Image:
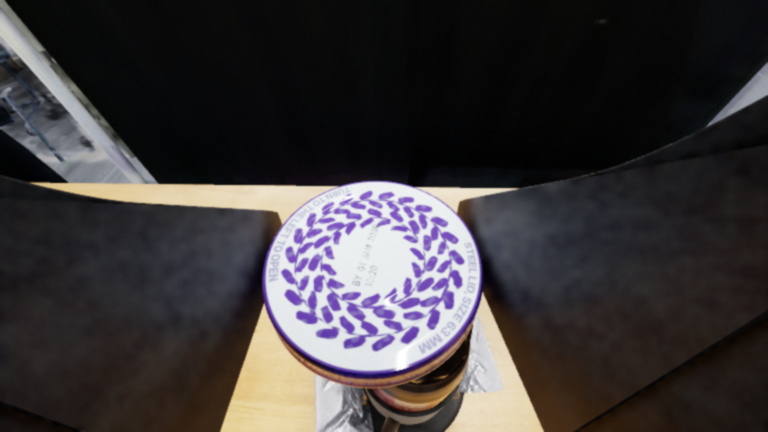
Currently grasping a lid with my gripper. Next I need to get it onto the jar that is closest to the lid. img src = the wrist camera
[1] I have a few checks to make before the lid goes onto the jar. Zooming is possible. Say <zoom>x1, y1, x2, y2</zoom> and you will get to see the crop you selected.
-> <zoom>210, 22, 620, 432</zoom>
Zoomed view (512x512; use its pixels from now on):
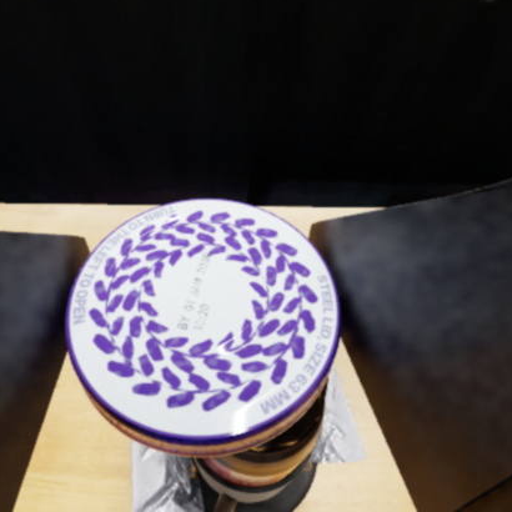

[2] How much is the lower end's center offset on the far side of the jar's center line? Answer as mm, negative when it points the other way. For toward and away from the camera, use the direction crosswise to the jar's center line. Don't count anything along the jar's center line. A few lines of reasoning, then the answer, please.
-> Lower end at (204, 310), jar at (260, 371)
Gap along the axis ≈ 79.5 mm
Pushed straight on, it lands at (211, 398)
Its miss has a component of 33.4 px to the near side
Scale that way ≈ 2.33 px/mm
Offset = 33.4 / 2.33 = 14.3 mm
=> -14.3

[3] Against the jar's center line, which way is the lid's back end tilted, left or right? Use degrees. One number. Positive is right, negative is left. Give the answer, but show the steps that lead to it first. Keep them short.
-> Lower end at (204, 310)
10 mm back along its center line: (203, 289)
If it were straight, that would be at (203, 289)
The difference has a component of 0.2 px left
At about 4.17 px/mm, that's 0.2 / 4.17 = 0.0 mm
Its back end leans asin(0.0 / 10) = 0° that way
=> 0
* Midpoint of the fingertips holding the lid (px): (195, 243)
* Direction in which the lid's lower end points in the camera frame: [0.01, 0.63, 0.77]
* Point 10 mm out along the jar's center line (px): (261, 363)
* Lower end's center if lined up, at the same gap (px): (283, 272)
